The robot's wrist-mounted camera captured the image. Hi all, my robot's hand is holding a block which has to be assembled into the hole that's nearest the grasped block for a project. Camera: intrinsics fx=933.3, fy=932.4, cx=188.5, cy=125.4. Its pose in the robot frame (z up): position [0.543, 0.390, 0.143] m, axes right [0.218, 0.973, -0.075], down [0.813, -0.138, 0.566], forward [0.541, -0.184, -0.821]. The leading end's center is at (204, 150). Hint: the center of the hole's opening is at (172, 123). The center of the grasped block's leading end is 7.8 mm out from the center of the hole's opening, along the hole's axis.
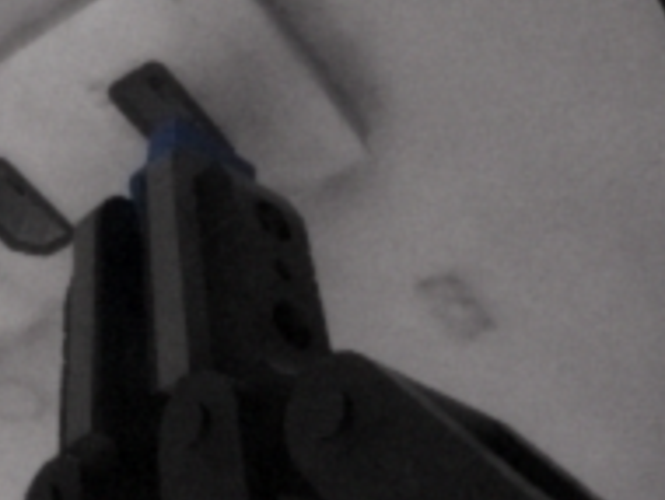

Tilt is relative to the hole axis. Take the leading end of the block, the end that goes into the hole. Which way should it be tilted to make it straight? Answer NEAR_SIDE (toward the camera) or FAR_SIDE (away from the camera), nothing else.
FAR_SIDE
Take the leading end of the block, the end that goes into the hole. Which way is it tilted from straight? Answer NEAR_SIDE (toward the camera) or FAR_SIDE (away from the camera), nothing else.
NEAR_SIDE
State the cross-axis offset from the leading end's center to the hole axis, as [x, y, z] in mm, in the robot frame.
[-1.2, -5.9, 0.0]
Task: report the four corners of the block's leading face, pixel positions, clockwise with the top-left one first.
(150, 132), (176, 110), (257, 167), (230, 187)
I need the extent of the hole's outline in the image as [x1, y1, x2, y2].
[119, 71, 223, 170]
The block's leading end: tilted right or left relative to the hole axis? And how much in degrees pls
2° left
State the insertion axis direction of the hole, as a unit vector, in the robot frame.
[0.00, 0.00, -1.00]
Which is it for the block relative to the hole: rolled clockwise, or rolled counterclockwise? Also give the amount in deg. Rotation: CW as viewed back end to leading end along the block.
12° counterclockwise
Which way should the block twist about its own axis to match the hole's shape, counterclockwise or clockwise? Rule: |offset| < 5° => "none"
clockwise
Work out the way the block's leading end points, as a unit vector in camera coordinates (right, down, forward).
[0.06, -0.66, 0.75]
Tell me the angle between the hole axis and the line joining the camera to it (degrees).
35
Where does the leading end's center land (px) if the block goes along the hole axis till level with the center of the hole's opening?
(206, 124)
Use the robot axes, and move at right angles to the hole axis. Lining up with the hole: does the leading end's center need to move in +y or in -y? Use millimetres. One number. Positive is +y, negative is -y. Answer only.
-5.9
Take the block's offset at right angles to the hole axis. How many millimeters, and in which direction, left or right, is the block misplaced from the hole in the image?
6.0 mm, right
